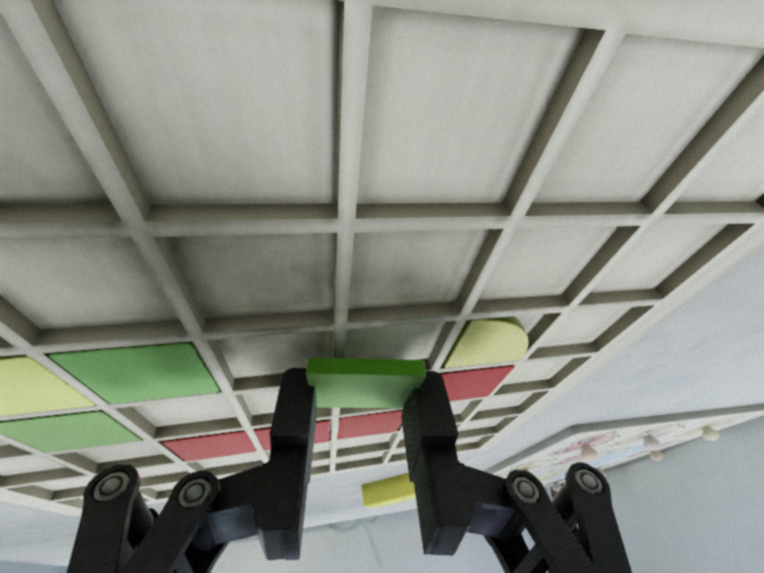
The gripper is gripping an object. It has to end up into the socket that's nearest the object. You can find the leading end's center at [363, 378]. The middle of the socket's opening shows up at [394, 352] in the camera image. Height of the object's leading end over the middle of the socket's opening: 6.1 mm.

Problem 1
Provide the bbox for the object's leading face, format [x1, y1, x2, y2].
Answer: [307, 357, 425, 395]
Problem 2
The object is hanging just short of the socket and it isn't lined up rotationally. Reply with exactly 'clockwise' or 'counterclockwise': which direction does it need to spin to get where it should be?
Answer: clockwise
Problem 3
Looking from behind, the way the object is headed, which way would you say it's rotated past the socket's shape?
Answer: Counterclockwise.
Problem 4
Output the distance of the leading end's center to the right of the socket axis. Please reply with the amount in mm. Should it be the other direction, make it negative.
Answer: -8.9
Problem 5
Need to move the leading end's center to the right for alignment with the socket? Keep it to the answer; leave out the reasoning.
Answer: Yes
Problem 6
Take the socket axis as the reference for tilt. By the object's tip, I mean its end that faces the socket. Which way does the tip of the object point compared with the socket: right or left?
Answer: Right
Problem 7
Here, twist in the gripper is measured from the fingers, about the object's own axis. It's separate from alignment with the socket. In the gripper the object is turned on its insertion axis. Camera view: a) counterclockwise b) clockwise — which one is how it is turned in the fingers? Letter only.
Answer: a
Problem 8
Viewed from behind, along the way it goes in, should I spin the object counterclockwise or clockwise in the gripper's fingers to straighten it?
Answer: clockwise
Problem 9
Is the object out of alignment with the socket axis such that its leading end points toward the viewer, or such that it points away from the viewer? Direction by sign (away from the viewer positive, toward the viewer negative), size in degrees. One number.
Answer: -3
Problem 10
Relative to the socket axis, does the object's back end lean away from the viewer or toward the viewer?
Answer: Away
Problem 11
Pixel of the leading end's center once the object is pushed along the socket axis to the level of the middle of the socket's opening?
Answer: [360, 356]
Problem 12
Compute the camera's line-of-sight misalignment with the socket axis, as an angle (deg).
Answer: 63
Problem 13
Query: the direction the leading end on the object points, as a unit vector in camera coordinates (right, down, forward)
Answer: [-0.02, -0.83, 0.56]
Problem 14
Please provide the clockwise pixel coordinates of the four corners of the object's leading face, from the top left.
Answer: [307, 357], [425, 360], [407, 395], [314, 393]
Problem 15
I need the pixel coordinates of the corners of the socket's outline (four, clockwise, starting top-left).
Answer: [346, 329], [456, 320], [431, 369], [341, 379]
